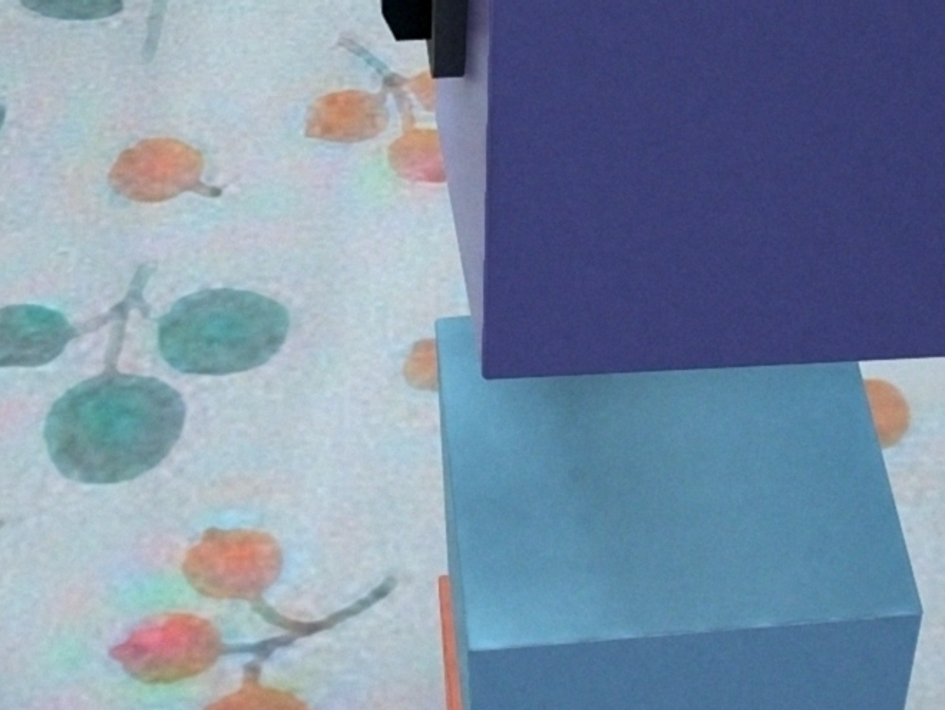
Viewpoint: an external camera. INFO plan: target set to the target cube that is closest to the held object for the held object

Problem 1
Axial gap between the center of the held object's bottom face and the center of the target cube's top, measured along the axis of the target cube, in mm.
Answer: 40.8 mm
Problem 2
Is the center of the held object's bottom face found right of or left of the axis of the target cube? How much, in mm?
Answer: right, 2.3 mm
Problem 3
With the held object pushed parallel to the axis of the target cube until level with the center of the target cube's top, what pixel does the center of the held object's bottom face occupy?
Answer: (680, 407)
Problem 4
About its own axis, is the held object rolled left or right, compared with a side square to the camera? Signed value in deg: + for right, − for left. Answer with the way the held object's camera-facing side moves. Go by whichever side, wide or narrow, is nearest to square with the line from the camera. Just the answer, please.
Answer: +13
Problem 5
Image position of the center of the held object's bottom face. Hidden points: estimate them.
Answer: (690, 229)
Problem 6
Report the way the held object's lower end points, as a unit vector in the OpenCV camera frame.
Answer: [0.00, 0.79, 0.62]
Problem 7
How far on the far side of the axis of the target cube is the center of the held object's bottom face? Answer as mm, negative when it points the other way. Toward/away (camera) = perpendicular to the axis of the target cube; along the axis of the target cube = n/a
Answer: +10.5
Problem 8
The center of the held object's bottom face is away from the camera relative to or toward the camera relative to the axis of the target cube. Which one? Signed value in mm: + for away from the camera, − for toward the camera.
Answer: +10.5
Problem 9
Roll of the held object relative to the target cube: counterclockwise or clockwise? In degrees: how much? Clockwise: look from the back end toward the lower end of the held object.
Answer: counterclockwise, 1 deg
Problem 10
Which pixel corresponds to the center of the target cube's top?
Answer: (664, 455)
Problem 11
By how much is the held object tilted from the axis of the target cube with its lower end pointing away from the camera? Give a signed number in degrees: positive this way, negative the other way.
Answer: -11
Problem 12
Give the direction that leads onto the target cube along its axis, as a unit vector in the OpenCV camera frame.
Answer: [0.05, 0.66, 0.75]
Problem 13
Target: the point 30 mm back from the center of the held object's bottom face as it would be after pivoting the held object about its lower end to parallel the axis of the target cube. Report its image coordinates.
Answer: (697, 78)
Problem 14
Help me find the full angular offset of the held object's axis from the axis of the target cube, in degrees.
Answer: 11 deg
